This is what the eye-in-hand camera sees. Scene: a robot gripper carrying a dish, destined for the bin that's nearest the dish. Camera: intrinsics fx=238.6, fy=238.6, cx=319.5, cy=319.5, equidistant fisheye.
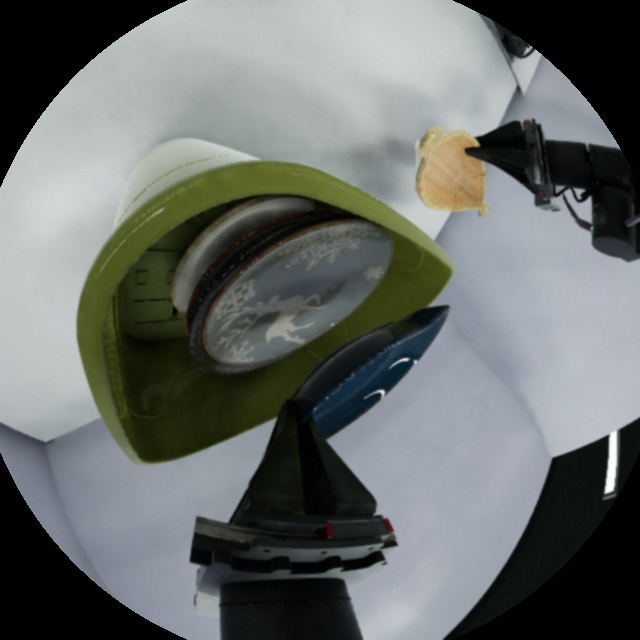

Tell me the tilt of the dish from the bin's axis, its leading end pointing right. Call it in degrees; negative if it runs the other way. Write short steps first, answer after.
Leading end at [340, 373]
30 mm back along its center line: [362, 399]
If it were straight, that would be at [361, 401]
The difference has a component of 2.3 px right
At about 1.2 px/mm, that's 2.3 / 1.2 = 1.9 mm
Its tail end leans asin(1.9 / 30) = 4° that way, so its leading end points left
Final answer: -4
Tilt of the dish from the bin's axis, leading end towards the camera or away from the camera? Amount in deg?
8 deg away
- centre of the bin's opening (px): [332, 360]
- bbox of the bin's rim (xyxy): [106, 125, 458, 469]
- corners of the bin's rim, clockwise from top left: [106, 125], [458, 272], [352, 379], [143, 469]
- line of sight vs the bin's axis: 77 deg
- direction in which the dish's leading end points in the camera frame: [-0.59, -0.63, 0.51]
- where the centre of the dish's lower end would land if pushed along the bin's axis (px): [328, 357]
